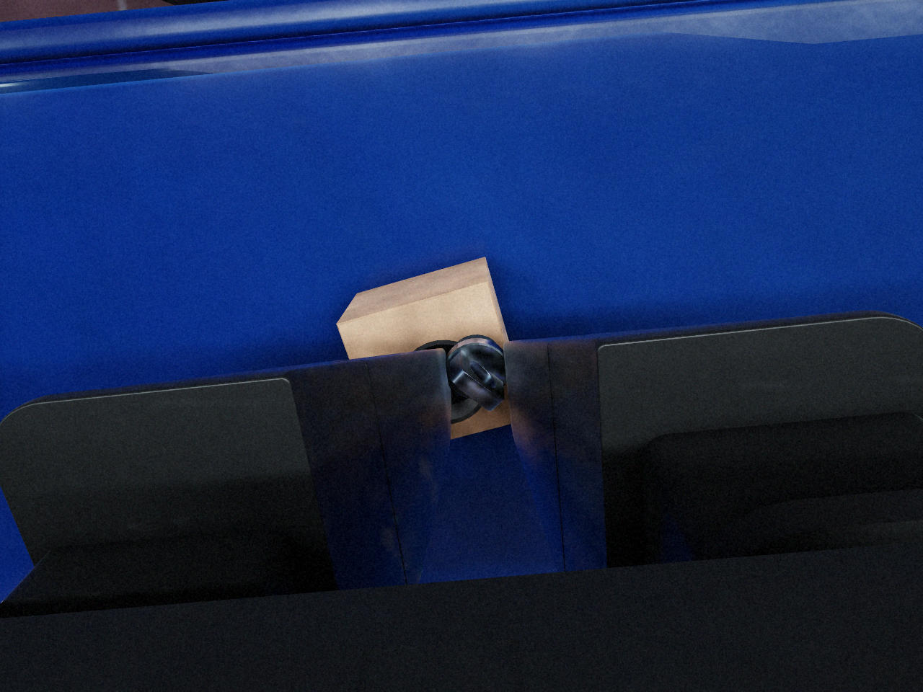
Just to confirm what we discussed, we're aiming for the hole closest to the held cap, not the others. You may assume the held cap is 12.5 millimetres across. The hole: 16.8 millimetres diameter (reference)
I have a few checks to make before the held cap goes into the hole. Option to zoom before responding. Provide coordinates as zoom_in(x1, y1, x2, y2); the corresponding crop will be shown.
zoom_in(320, 220, 590, 490)
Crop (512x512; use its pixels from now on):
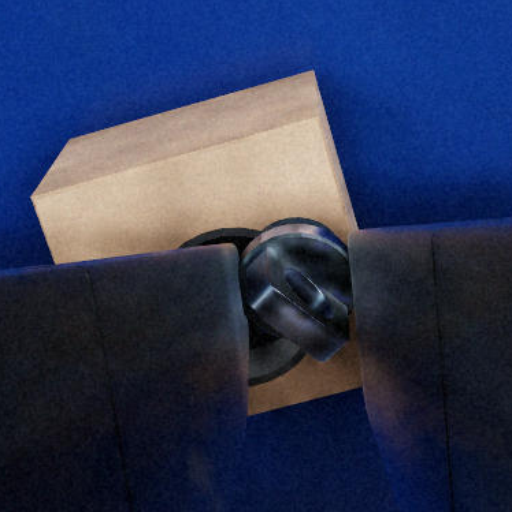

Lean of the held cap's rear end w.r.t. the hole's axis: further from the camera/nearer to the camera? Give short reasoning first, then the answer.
If it were straight, the held cap would be seen about 19° from end-on
It's seen about 29° from end-on
Its rear end leans 29 - 19 = 10° further from the camera, so its leading end points nearer to the camera
Final answer: further

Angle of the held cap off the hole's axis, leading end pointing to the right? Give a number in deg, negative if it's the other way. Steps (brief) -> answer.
Leading end at x=296, y=258
10 mm back along its center line: x=297, y=307
If it were straight, that would be at x=297, y=292
The difference has a component of 1.4 px to the right
At about 10.19 px/mm, that's 1.4 / 10.19 = 0.1 mm
Its rear end leans asin(0.1 / 10) = 1° that way, so its leading end points to the left
Final answer: -1

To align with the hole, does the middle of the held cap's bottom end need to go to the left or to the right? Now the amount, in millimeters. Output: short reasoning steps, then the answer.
Leading end at x=296, y=258, hole at x=236, y=309
Gap along the axis ≈ 2.0 mm
Pushed straight in, it lands at x=295, y=252
Its miss has a component of 57.8 px to the right
Scale that way ≈ 9.28 px/mm
Offset = 57.8 / 9.28 = 6.2 mm
Final answer: 6.2 mm left

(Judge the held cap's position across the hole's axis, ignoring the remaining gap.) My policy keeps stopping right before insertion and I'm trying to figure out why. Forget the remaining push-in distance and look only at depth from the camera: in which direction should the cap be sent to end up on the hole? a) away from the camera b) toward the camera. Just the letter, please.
a

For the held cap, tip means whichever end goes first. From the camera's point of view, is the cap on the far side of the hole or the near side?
The near side

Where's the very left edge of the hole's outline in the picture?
x=158, y=306

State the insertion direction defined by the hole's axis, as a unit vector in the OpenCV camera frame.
[0.01, -0.32, 0.95]

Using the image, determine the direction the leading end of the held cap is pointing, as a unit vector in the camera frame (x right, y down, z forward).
[0.00, -0.47, 0.88]

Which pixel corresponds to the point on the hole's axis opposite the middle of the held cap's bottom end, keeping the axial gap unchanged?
x=235, y=316

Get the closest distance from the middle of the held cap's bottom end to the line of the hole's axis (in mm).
9.2
